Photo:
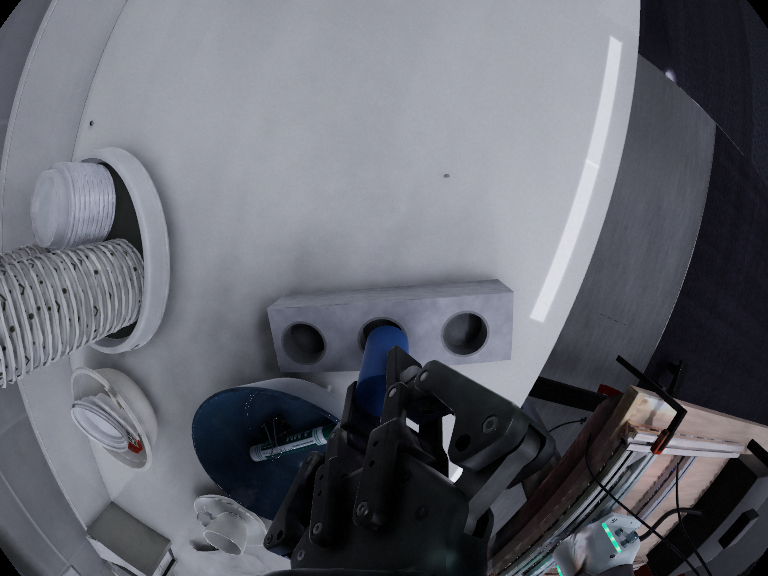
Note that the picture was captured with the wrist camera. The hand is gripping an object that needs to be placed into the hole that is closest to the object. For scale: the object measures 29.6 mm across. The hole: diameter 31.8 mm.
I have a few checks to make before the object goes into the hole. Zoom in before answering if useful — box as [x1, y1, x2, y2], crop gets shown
[320, 290, 440, 410]
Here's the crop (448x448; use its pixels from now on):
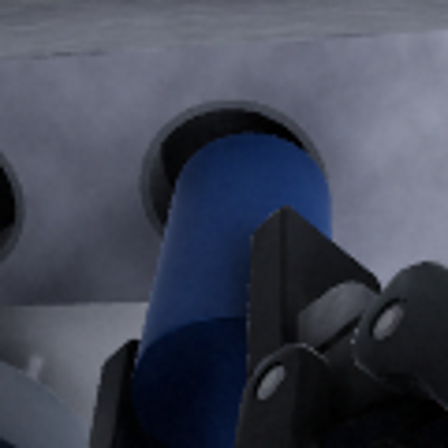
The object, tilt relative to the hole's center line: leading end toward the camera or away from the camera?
toward
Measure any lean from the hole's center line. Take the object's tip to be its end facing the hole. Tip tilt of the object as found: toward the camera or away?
As found, the tip is tilted 4.8° toward the camera.
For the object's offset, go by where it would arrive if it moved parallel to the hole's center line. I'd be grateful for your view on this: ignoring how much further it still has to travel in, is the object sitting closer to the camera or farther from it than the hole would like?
farther
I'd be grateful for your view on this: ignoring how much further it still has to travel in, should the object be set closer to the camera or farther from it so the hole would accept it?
closer
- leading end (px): [252, 202]
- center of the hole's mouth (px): [233, 188]
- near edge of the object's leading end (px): [263, 132]
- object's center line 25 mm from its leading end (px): [245, 272]
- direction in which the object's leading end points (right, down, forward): [0.06, -0.32, 0.95]
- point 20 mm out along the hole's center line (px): [224, 233]
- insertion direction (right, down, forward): [0.07, -0.24, 0.97]
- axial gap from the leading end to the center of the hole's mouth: 1 mm
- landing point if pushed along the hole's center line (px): [252, 199]
